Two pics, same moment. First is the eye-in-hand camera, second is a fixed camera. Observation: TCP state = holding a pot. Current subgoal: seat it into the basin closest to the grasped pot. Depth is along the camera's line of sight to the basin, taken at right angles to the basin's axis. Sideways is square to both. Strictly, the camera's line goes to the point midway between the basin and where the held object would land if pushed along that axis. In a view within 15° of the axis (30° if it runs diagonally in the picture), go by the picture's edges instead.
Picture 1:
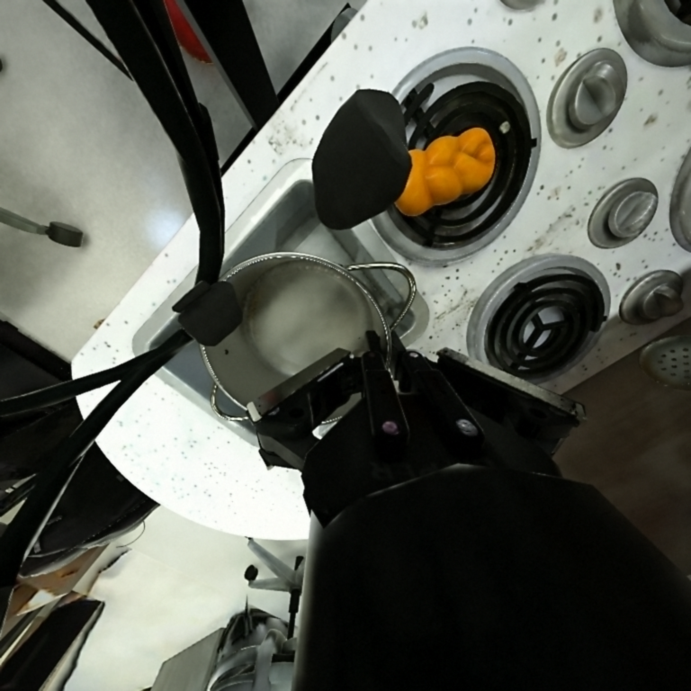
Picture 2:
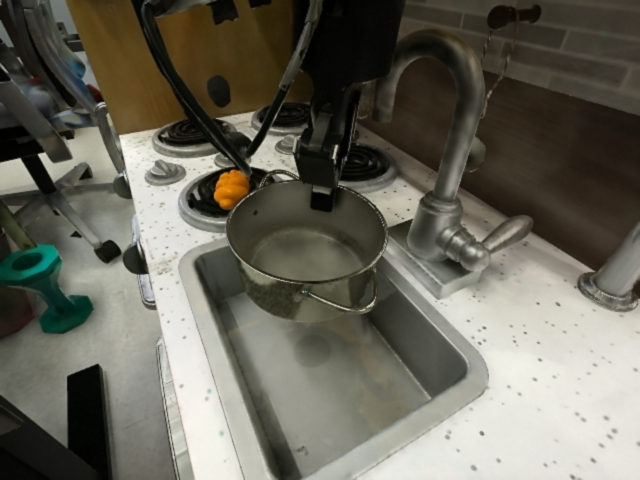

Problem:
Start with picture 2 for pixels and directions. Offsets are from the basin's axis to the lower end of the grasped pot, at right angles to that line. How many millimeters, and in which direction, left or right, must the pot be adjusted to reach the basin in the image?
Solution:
5 mm, right
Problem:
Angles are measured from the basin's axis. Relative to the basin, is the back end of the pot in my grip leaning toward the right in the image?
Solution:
Yes
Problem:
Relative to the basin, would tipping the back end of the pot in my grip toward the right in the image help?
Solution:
No
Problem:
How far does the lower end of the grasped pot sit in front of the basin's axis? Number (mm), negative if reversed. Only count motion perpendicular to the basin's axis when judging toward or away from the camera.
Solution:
-31
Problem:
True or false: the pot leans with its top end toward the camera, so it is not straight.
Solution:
True
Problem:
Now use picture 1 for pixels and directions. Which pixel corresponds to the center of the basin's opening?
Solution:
[281, 336]
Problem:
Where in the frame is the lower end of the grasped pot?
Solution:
[309, 325]
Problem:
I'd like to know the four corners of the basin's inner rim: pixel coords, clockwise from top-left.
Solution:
[306, 170], [421, 321], [264, 444], [141, 352]
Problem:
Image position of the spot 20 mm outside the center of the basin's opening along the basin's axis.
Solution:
[276, 343]
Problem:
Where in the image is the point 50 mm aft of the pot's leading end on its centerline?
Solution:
[300, 348]
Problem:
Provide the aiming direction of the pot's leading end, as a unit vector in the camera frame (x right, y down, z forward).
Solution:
[-0.01, -0.42, 0.91]
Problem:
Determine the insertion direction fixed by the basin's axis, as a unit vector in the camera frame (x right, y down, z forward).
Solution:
[-0.04, -0.35, 0.94]
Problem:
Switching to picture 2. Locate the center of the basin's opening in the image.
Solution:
[311, 304]
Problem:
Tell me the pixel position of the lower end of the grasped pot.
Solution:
[305, 273]
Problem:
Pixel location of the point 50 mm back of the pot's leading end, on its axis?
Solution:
[307, 233]
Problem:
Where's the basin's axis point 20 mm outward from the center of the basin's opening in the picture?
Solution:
[311, 289]
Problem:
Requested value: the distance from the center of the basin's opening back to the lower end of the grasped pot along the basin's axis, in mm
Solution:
7 mm
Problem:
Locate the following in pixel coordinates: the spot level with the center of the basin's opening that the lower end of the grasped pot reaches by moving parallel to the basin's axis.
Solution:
[305, 278]
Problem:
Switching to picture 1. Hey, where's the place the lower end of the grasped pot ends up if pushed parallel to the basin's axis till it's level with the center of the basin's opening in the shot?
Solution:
[310, 323]
